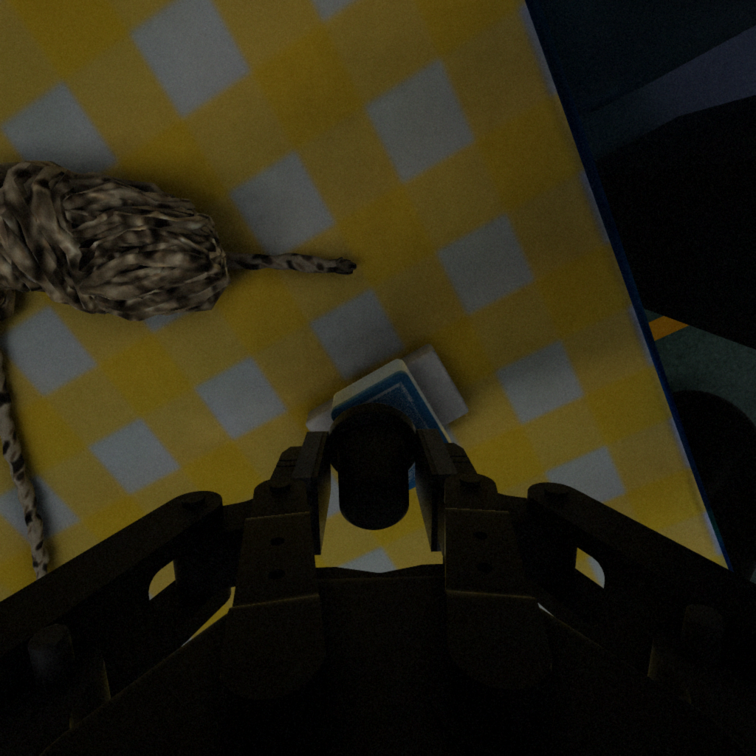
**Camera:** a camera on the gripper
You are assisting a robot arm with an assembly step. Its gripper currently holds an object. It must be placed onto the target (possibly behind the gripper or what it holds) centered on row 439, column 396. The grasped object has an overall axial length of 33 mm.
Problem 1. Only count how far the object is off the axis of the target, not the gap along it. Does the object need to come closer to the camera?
No.

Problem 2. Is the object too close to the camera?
Yes.

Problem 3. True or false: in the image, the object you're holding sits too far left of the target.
True

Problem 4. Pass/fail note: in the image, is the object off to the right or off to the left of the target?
Off to the left

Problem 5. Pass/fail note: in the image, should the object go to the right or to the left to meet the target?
To the right

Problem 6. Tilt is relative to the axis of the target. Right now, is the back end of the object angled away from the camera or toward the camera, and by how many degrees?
Away from the camera, 9.9 degrees
